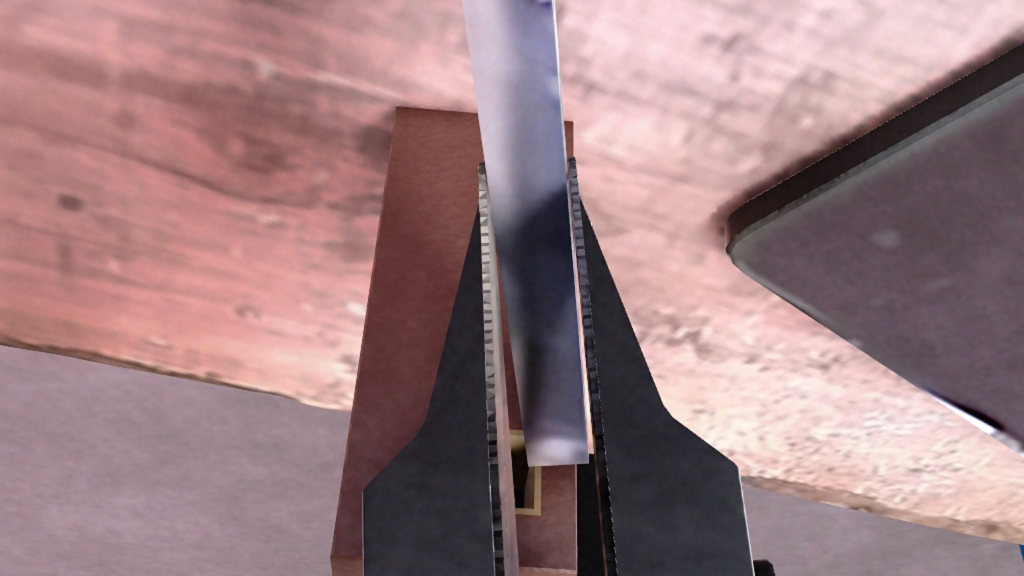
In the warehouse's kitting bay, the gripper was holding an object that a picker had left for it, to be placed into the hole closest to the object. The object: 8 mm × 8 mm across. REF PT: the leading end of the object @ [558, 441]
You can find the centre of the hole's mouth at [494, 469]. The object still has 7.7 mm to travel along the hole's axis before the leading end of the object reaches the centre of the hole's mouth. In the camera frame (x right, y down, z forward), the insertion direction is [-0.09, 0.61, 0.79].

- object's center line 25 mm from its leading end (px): [543, 305]
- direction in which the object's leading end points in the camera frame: [0.10, 0.74, 0.67]
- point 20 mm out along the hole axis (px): [506, 392]
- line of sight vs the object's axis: 40°
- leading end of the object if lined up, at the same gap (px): [499, 441]
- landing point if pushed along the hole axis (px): [551, 468]
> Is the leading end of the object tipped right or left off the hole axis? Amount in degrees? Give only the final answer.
12° right
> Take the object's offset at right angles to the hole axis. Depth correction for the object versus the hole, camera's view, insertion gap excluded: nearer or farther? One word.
nearer
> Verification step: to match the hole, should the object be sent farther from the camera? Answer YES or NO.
NO
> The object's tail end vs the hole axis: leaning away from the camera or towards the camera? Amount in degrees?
8° away
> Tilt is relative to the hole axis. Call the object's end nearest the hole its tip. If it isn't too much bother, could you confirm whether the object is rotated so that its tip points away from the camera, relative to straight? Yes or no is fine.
No
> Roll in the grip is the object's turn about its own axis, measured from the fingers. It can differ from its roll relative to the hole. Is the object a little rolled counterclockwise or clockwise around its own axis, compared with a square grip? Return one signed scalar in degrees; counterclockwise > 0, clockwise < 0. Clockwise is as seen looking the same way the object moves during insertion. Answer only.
-2
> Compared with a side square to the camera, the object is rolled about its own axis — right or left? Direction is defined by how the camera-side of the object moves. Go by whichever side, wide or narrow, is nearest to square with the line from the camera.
left
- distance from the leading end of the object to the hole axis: 8.0 mm
